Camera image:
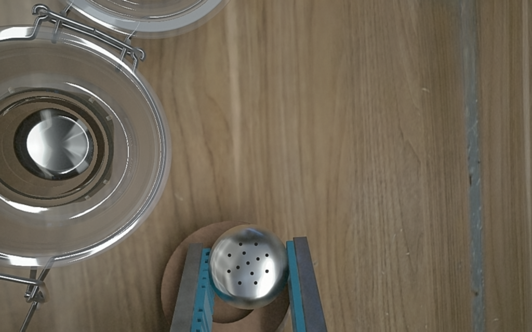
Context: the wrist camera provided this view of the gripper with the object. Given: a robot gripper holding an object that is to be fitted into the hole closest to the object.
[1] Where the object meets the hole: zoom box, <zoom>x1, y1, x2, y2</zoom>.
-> <zoom>130, 92, 370, 332</zoom>
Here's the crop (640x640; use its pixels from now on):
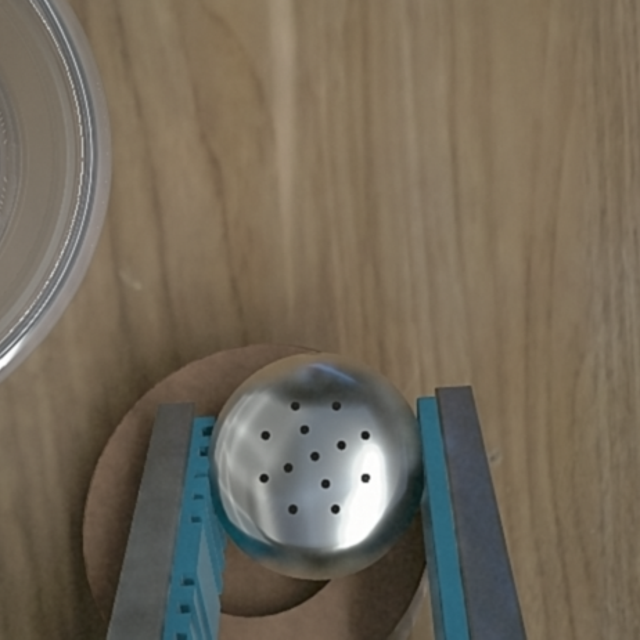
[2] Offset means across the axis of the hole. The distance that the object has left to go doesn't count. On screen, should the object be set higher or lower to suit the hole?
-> lower
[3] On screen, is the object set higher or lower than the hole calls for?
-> higher
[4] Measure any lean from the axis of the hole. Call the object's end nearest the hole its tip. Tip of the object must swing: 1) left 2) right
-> 2
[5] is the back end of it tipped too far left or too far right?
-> right
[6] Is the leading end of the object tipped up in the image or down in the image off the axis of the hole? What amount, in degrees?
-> Up, 8°
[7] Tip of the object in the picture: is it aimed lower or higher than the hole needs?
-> higher
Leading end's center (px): [320, 472]
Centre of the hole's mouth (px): [257, 506]
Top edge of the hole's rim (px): [262, 407]
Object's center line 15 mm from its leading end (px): [316, 461]
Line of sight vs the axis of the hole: 15°
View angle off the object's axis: 7°
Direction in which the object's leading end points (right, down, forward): [0.00, 0.38, 0.93]
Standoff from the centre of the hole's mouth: 7.9 mm
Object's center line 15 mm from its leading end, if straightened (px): [311, 446]
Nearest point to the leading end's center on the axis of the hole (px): [250, 496]
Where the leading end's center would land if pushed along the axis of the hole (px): [324, 483]
